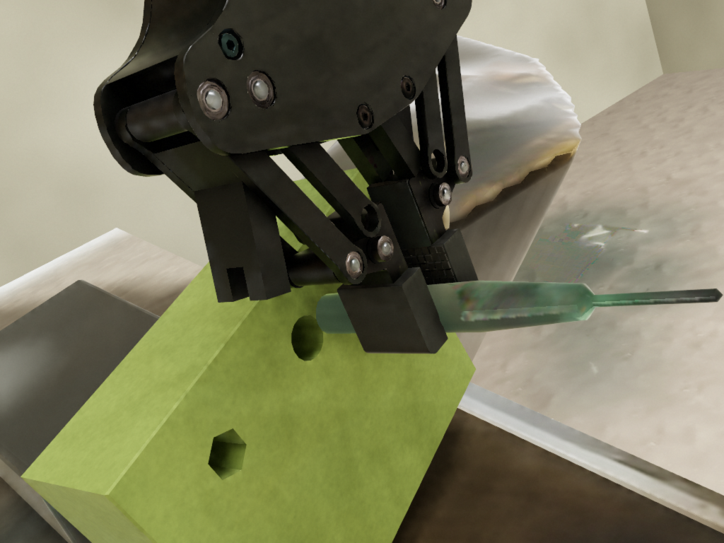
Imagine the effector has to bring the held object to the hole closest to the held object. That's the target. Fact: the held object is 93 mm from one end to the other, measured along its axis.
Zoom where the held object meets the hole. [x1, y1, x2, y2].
[230, 250, 380, 400]
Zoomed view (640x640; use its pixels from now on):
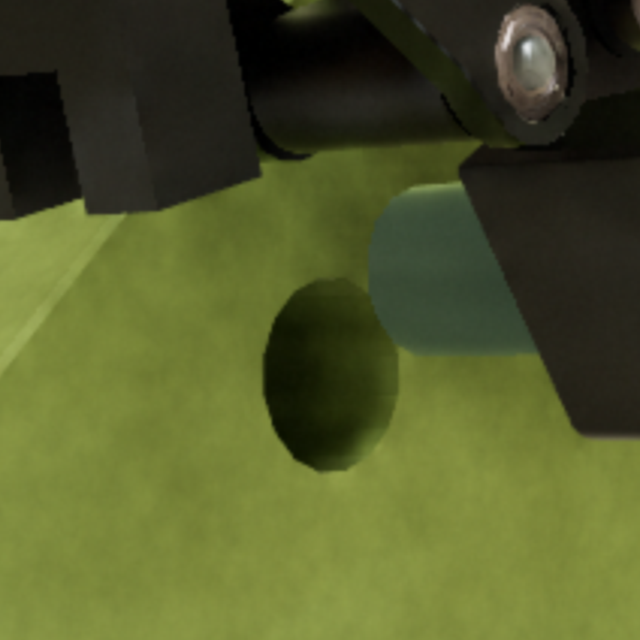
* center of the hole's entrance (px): (332, 375)
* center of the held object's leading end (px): (413, 271)
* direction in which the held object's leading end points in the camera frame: [-0.76, 0.07, 0.64]
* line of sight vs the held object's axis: 47°
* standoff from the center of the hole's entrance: 6.4 mm
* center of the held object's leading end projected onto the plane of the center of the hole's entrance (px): (334, 275)

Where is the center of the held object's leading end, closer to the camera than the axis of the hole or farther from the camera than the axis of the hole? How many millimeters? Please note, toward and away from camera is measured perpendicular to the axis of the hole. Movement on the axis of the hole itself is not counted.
farther, 0.4 mm

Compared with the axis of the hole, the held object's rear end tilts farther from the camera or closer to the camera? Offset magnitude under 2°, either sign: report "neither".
neither
